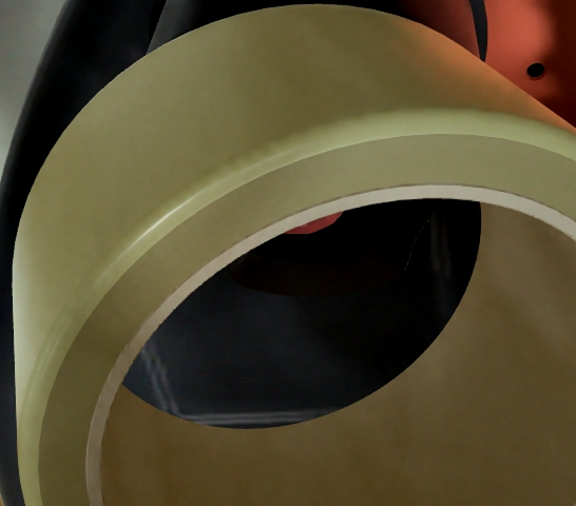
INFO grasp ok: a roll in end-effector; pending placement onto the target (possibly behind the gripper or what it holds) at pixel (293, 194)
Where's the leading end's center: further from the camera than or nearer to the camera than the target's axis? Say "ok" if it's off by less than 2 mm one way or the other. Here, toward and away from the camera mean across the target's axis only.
ok
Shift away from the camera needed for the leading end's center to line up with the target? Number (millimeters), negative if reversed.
0.2
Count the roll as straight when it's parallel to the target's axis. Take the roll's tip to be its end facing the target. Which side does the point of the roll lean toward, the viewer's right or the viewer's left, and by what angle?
The viewer's left, 18.5°
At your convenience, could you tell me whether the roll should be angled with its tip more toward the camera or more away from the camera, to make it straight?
Toward
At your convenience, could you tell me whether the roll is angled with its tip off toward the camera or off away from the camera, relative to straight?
Away
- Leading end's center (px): (283, 267)
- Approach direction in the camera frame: [0.16, -0.65, 0.75]
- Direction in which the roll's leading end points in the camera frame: [-0.17, -0.50, 0.85]
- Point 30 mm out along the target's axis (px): (282, 294)
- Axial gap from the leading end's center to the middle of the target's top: 22.8 mm
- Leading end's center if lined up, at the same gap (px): (285, 268)
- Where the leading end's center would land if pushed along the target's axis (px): (291, 193)
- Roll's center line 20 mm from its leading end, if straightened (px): (274, 345)
